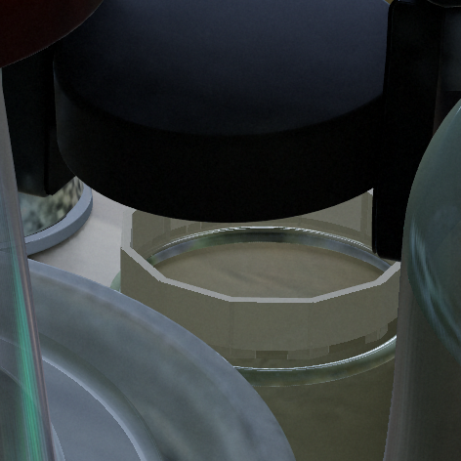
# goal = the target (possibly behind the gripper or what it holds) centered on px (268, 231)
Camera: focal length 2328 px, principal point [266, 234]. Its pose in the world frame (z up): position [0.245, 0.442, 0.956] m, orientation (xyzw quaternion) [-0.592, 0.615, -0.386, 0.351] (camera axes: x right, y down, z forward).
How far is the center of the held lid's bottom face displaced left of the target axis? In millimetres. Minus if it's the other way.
4.8
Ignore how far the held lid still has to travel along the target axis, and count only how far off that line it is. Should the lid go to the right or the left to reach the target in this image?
The right
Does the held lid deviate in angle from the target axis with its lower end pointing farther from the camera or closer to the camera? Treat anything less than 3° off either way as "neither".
farther
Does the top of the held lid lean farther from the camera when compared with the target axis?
no
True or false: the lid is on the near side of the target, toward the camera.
True
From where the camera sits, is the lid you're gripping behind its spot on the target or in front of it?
In front
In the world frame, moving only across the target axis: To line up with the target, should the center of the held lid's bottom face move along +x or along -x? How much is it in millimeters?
+x, 10.1 mm
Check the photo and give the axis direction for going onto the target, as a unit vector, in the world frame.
[0.00, 0.00, -1.00]
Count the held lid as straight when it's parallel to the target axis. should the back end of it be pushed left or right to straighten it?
right
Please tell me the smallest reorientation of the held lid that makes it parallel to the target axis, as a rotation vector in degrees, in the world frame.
[3, 6, 0]
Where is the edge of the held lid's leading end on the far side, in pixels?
[240, 40]
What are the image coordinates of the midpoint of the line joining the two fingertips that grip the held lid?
[233, 222]
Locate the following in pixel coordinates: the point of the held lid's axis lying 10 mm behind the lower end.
[235, 66]
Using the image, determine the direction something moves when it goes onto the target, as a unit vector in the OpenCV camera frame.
[-0.03, 0.89, 0.46]
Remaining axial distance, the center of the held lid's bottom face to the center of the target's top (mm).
21.5 mm
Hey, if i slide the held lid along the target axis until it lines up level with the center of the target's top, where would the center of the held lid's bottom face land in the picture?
[235, 263]
